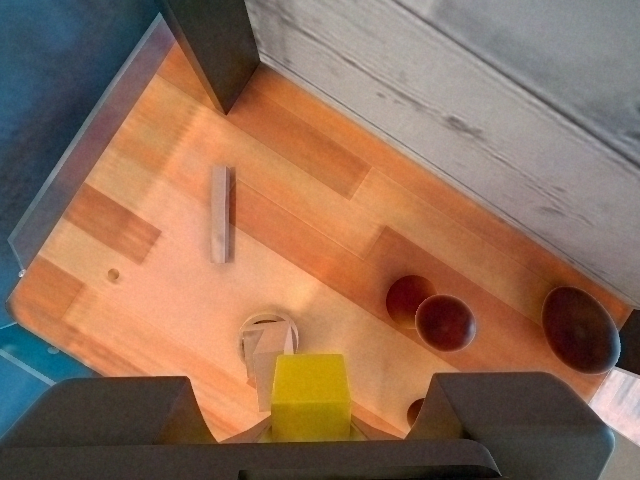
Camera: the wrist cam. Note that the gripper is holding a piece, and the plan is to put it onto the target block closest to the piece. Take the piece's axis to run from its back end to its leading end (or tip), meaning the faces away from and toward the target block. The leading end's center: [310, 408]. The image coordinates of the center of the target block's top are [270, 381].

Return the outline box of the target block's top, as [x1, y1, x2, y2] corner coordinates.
[251, 349, 289, 413]
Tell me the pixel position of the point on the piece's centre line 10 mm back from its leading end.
[310, 426]
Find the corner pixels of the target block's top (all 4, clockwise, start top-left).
[251, 353], [282, 349], [289, 409], [258, 413]
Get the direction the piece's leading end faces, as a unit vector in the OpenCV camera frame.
[-0.03, -0.29, 0.96]
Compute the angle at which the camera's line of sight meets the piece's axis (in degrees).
44
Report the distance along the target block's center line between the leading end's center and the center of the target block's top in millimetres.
11.5 mm
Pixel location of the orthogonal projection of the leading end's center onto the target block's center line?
[267, 392]
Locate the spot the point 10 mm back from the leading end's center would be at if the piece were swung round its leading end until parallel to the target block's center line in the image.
[310, 421]
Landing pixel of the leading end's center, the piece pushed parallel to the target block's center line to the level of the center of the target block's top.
[310, 396]
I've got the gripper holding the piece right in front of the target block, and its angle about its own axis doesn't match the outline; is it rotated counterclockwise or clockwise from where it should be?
It's rotated 6° clockwise from where it should be.
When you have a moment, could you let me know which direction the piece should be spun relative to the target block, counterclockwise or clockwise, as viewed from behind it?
Counterclockwise
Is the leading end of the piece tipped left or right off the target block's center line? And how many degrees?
2° left
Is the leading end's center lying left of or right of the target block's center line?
Right
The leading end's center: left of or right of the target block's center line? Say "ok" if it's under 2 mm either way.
Right
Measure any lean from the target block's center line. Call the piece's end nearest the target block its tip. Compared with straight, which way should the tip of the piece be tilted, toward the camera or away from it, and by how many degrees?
Away from the camera, 16°
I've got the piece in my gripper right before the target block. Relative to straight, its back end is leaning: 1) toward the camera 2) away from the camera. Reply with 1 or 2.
2
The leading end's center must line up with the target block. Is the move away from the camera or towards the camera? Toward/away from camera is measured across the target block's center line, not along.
Towards
